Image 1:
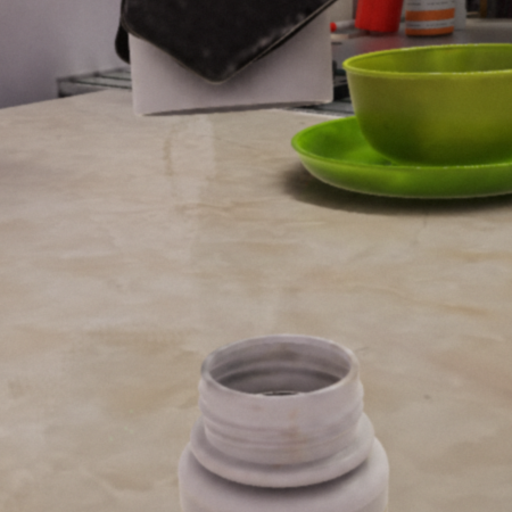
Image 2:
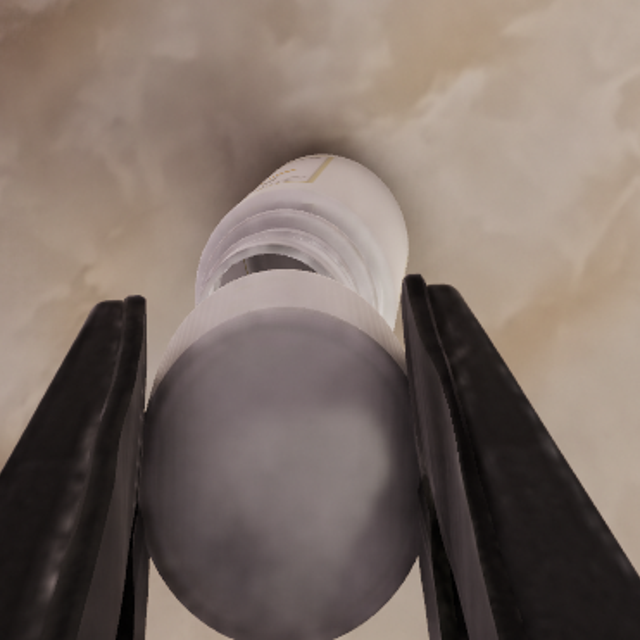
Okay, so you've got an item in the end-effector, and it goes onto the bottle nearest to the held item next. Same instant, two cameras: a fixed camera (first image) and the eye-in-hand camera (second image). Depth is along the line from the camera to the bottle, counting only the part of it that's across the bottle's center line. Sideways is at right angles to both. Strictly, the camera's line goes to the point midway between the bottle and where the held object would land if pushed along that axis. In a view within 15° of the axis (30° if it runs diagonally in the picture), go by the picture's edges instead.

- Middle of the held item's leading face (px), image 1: (233, 108)
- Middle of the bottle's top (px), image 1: (279, 363)
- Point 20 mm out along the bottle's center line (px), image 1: (275, 237)
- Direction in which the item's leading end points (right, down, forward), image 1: [0.07, 0.96, 0.27]
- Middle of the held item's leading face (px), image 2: (284, 413)
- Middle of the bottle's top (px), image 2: (272, 334)
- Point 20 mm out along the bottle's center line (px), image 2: (240, 389)
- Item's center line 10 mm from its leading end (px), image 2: (284, 460)
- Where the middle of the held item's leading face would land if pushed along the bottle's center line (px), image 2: (330, 304)
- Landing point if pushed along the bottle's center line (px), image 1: (244, 344)
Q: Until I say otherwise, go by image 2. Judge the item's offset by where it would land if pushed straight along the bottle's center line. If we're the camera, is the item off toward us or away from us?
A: toward us
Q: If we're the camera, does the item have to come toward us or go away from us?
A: away from us
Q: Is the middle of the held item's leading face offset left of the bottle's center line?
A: No
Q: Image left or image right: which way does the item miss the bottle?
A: Image right
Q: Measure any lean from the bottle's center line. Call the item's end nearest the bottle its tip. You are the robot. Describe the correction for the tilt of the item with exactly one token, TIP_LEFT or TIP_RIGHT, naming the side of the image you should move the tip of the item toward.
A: TIP_RIGHT
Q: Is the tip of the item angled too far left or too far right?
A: Too far left
